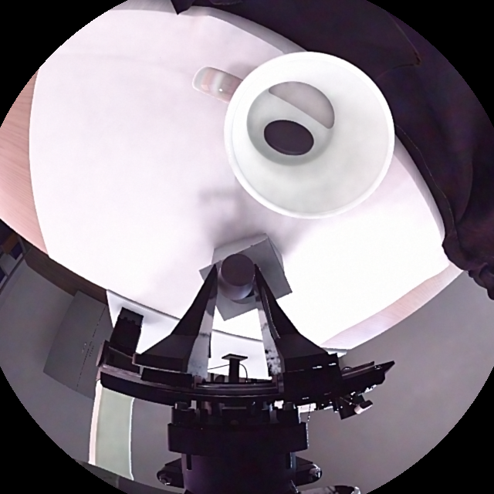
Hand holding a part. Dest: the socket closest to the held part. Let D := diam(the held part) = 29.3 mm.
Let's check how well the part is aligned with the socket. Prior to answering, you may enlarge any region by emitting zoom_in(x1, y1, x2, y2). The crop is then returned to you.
zoom_in(170, 240, 270, 340)
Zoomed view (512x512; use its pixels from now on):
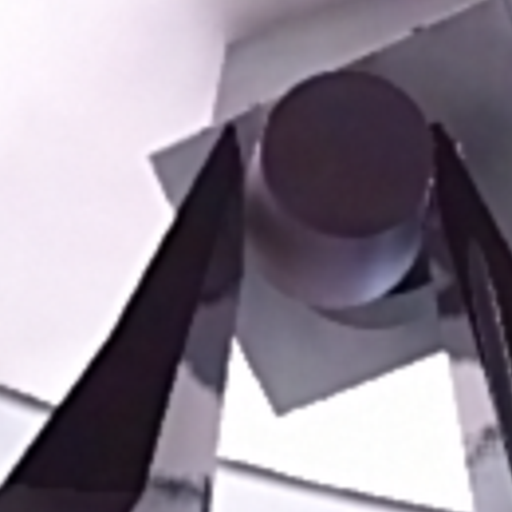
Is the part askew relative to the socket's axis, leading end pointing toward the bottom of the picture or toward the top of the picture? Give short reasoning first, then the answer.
Leading end at [331, 214]
30 mm back along its center line: [345, 161]
If it were straight, that would be at [299, 259]
The difference has a component of 94.9 px toward the top of the picture
At about 7.83 px/mm, that's 94.9 / 7.83 = 12.1 mm
Its back end leans asin(12.1 / 30) = 24° that way, so its leading end points toward the bottom of the picture
=> Down
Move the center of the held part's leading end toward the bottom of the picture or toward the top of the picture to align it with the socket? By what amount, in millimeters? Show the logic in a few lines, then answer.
Leading end at [331, 214], socket at [369, 230]
Gap along the axis ≈ 7.3 mm
Pushed straight in, it lands at [337, 205]
Its miss has a component of 24.1 px toward the top of the picture
Scale that way ≈ 6.02 px/mm
Offset = 24.1 / 6.02 = 4.0 mm
=> Down, 4.0 mm
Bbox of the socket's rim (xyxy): [268, 128, 472, 328]
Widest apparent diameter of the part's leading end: 188 px
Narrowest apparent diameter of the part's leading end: 182 px
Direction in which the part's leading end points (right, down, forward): [-0.12, 0.40, 0.91]
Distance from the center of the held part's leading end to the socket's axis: 6.6 mm
